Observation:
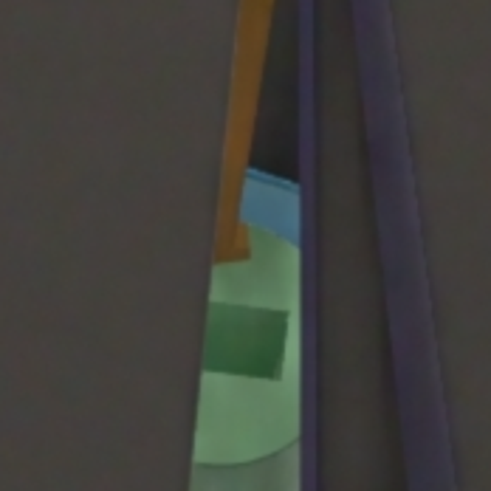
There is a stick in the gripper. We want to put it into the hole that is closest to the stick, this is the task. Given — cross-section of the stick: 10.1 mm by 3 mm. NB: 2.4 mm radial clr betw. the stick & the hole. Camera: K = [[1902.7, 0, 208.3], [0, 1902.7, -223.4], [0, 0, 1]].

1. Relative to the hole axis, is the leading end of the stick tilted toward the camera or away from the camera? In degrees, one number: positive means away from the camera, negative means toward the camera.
1
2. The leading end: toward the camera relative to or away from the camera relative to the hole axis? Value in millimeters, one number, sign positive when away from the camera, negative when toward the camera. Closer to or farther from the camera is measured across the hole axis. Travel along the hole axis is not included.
5.2
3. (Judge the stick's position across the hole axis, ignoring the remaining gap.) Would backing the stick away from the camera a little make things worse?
Yes
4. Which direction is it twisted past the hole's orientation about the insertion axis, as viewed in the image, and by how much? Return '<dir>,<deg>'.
counterclockwise,15
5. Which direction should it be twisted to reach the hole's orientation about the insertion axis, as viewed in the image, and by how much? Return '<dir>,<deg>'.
clockwise,15
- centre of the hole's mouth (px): (219, 337)
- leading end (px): (202, 252)
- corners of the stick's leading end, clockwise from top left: (155, 244), (246, 233), (250, 260), (158, 271)
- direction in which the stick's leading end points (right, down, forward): [-0.04, 0.55, 0.83]
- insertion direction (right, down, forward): [-0.04, 0.56, 0.83]
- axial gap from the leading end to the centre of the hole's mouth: 11.4 mm
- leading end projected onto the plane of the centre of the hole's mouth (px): (198, 288)
